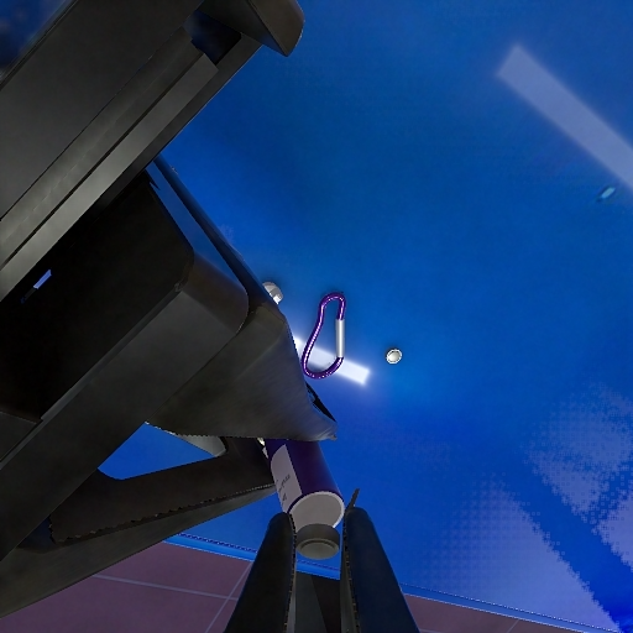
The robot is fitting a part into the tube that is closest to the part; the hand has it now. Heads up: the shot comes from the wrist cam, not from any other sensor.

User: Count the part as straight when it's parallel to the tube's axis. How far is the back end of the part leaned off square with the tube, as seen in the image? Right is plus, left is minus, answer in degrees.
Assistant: -18°
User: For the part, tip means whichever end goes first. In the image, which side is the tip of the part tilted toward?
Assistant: Right
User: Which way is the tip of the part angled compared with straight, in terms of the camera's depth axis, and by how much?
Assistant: Toward the camera, 10°
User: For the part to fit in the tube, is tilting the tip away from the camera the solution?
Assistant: Yes
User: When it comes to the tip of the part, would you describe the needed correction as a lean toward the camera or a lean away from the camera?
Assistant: Away
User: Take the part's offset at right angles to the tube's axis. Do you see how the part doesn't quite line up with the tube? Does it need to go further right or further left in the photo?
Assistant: It needs to go further right.
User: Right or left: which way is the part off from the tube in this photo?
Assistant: It's off to the left.
